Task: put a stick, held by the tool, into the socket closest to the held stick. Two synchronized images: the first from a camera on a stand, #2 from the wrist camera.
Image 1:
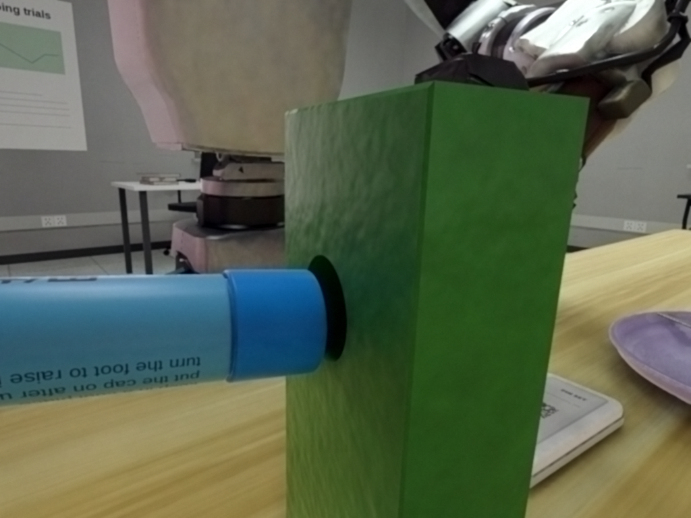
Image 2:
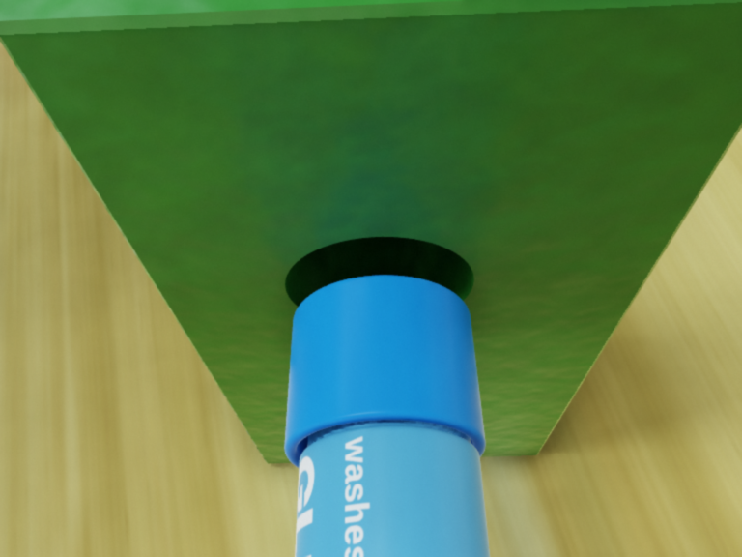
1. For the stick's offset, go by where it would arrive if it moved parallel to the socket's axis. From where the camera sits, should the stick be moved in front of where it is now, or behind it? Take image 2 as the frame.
in front

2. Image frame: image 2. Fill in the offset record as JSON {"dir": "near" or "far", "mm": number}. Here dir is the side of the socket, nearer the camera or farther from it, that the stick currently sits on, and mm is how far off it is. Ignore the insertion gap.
{"dir": "far", "mm": 2.7}

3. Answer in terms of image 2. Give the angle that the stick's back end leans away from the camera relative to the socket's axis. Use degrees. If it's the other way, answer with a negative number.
-4
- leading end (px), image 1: [307, 320]
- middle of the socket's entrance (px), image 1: [323, 308]
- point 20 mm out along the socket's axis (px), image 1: [246, 318]
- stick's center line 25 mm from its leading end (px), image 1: [205, 327]
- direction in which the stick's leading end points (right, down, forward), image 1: [0.90, 0.00, 0.43]
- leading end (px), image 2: [381, 321]
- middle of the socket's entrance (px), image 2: [379, 286]
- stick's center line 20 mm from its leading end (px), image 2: [384, 449]
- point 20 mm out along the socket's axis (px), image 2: [383, 415]
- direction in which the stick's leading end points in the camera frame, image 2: [-0.01, -0.83, 0.56]
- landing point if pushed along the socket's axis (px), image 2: [380, 295]
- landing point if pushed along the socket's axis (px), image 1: [323, 318]
